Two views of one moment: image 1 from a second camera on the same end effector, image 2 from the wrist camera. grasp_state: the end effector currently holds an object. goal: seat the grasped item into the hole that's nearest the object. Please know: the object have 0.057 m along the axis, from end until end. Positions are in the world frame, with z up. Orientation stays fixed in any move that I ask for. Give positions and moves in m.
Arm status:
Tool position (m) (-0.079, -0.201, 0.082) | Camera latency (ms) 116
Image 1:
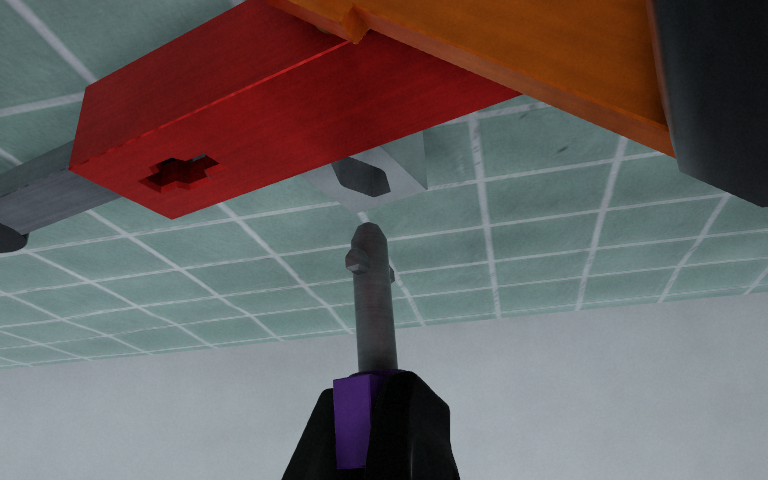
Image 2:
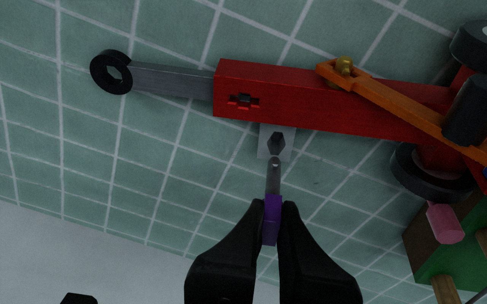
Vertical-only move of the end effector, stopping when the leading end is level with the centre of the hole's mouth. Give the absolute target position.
(-0.079, -0.201, 0.070)
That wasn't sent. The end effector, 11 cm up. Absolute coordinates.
(-0.079, -0.201, 0.192)
